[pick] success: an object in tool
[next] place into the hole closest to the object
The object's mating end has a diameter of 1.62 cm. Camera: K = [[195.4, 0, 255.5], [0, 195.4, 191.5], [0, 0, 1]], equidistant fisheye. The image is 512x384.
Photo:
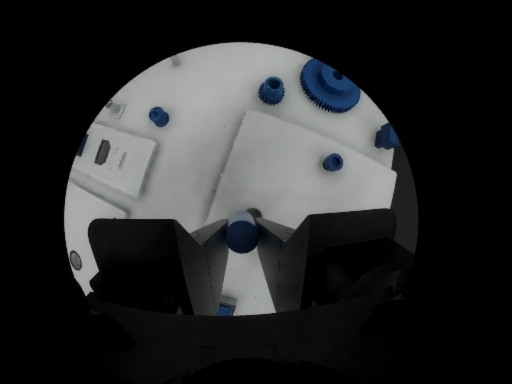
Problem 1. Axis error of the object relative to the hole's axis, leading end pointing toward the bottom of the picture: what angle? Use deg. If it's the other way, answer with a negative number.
-1.6
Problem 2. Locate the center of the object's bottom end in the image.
(242, 222)
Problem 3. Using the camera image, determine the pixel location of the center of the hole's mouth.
(252, 219)
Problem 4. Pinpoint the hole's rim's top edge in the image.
(252, 208)
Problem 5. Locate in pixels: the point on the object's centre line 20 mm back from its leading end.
(242, 226)
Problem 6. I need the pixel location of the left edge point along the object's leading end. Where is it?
(230, 222)
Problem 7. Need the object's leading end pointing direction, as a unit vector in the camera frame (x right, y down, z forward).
[-0.07, 0.01, 1.00]
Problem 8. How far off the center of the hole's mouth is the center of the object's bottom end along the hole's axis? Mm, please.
Unclear from nearly end-on: about 0 to 6 mm. A side view would help.
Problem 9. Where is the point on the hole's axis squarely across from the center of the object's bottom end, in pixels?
(252, 220)
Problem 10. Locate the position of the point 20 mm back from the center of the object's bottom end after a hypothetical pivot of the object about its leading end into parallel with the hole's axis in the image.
(242, 225)
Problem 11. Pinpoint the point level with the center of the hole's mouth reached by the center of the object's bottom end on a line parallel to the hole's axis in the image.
(242, 221)
